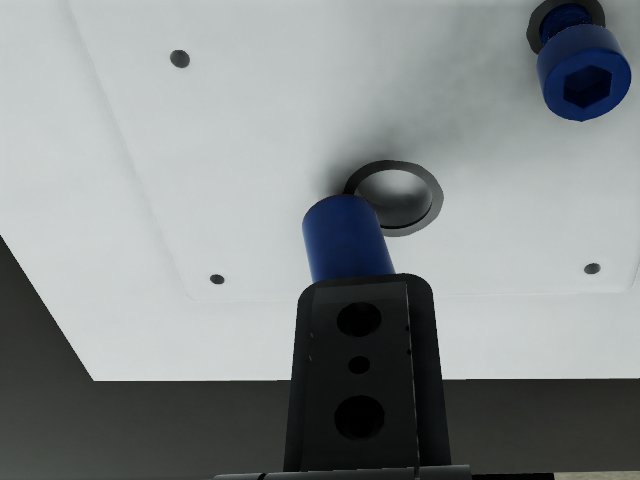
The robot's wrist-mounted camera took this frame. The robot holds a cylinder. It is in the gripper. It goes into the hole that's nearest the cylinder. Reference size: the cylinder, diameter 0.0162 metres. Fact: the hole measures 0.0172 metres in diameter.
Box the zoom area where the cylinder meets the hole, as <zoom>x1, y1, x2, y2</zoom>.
<zoom>180, 30, 510, 360</zoom>
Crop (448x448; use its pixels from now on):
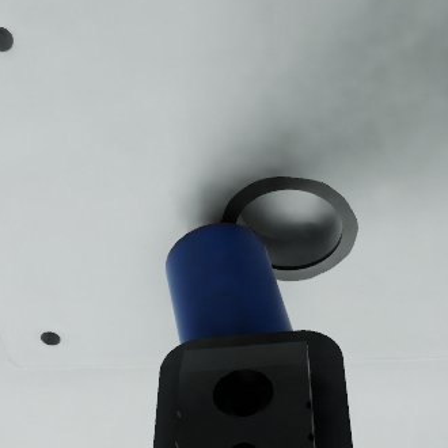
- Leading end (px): [215, 261]
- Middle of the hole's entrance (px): [288, 231]
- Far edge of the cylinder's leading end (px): [215, 298]
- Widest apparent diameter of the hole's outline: 107 px
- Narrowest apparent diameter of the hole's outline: 81 px
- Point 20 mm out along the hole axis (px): [288, 322]
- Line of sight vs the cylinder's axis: 42°
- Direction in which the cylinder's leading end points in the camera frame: [-0.15, -0.66, 0.73]
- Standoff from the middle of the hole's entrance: 5.7 mm
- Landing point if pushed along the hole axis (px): [217, 237]
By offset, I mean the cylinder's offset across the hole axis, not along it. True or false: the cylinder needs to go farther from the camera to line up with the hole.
False
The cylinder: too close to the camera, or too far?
Too far
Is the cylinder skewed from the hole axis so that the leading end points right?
No
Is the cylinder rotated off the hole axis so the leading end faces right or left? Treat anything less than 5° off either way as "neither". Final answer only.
Left
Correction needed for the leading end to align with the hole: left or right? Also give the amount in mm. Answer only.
Right, 11.4 mm
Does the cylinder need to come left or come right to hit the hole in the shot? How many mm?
Right, 11.4 mm
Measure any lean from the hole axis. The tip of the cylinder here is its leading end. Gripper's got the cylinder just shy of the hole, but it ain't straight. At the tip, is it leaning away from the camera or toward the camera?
Away
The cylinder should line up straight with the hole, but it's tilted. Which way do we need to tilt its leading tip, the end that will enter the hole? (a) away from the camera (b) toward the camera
b
